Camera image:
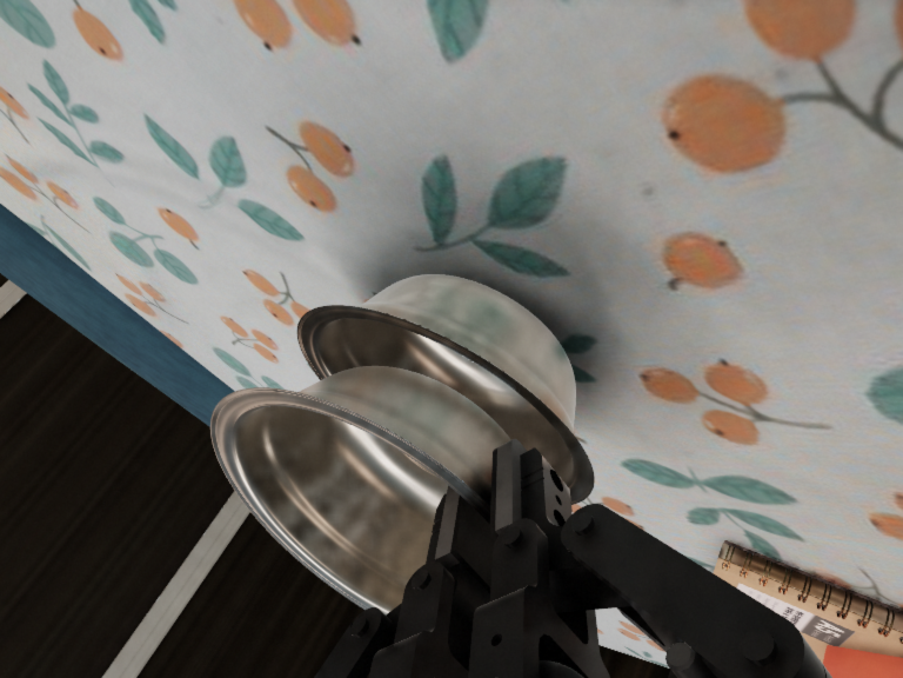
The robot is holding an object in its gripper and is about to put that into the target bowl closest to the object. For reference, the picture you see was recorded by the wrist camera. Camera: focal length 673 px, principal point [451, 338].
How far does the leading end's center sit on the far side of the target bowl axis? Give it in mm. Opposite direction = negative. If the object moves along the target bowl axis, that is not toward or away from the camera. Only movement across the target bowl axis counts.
-15.0
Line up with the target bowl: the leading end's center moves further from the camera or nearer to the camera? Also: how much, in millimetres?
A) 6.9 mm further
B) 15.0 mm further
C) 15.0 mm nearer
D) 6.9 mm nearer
B
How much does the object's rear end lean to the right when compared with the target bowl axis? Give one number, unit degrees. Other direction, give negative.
-4
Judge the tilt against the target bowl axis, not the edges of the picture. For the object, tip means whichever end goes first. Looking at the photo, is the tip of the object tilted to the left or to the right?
To the right.
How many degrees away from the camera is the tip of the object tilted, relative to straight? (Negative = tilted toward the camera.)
13°
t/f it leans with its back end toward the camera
true
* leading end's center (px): [436, 441]
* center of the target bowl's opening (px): [437, 416]
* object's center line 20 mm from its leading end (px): [408, 481]
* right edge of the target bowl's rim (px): [566, 492]
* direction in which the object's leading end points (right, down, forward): [0.47, -0.62, 0.63]
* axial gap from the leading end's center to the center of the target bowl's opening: 14.4 mm
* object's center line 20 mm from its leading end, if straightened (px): [409, 487]
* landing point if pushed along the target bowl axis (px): [454, 410]
